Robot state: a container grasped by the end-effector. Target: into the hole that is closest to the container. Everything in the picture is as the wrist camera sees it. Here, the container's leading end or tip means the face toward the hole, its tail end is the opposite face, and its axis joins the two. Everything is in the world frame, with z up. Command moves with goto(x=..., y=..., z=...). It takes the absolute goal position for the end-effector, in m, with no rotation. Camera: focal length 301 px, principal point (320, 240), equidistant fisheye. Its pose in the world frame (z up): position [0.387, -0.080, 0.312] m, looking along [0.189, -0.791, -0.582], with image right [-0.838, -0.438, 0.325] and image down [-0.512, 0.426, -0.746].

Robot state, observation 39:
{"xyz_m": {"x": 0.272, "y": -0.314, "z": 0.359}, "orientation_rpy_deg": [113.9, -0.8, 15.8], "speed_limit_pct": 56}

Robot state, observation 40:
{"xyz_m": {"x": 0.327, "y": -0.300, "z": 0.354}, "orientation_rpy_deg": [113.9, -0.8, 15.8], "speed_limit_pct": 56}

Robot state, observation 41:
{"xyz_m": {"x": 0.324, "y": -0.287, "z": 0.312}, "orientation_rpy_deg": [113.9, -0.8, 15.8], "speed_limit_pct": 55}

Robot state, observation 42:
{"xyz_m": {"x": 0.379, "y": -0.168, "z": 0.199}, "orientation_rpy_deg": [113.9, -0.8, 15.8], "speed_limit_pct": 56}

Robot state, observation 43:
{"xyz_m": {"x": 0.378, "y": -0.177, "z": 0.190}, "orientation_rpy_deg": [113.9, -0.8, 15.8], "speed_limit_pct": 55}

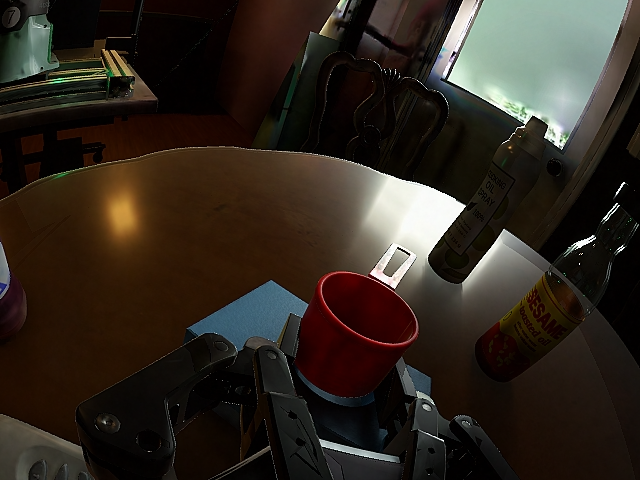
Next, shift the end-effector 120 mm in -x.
goto(x=0.258, y=-0.177, z=0.190)
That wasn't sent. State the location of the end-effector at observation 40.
{"x": 0.327, "y": -0.300, "z": 0.354}
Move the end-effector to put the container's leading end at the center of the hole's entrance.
goto(x=0.375, y=-0.181, z=0.178)
